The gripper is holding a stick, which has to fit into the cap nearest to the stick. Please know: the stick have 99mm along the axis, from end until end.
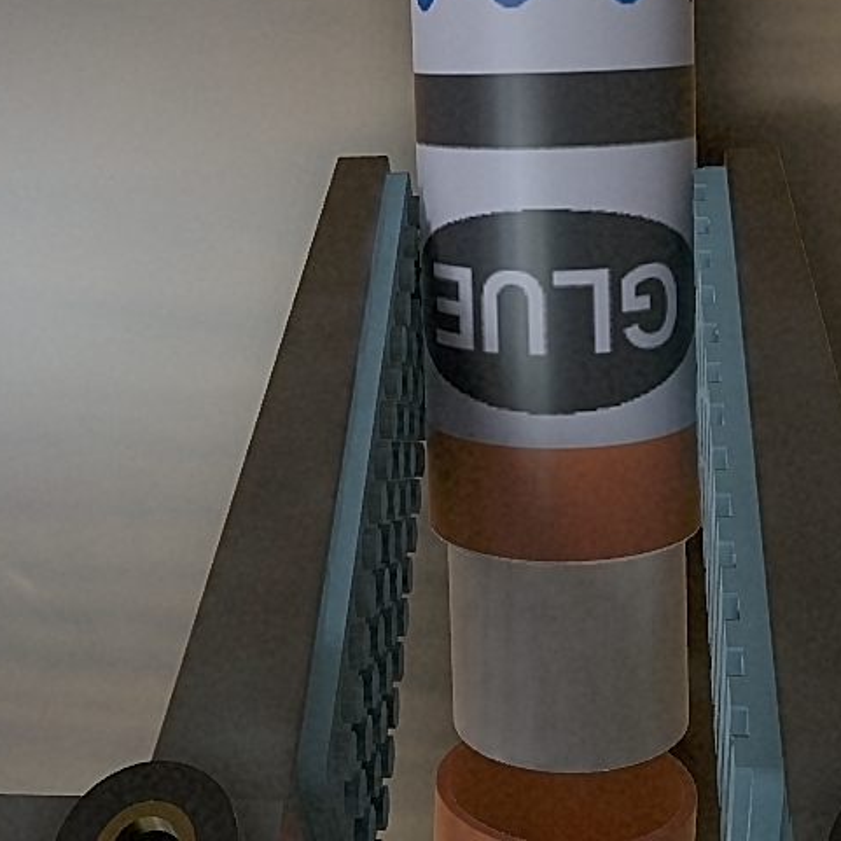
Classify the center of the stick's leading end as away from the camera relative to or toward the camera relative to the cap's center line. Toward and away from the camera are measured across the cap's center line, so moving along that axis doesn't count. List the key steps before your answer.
Leading end at [570, 717], cap at [565, 781]
Gap along the axis ≈ 8.0 mm
Pushed straight in, it lands at [567, 794]
Its miss has a component of 13.1 px toward the camera
Scale that way ≈ 5.14 px/mm
Offset = 13.1 / 5.14 = 2.5 mm
Answer: Toward
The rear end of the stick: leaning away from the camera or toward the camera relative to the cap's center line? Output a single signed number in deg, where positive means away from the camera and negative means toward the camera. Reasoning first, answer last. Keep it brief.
If it were straight, the stick would be seen about 64° from end-on
It's seen about 65° from end-on
Its rear end leans 65 - 64 = 1° away from the camera, so its leading end points toward the camera
Answer: 1
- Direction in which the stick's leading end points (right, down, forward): [0.03, 1.00, 0.09]
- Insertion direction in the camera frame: [-0.03, 0.99, 0.12]
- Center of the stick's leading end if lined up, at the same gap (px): [568, 704]
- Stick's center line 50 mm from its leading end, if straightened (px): [589, 210]
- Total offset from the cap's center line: 2.6 mm
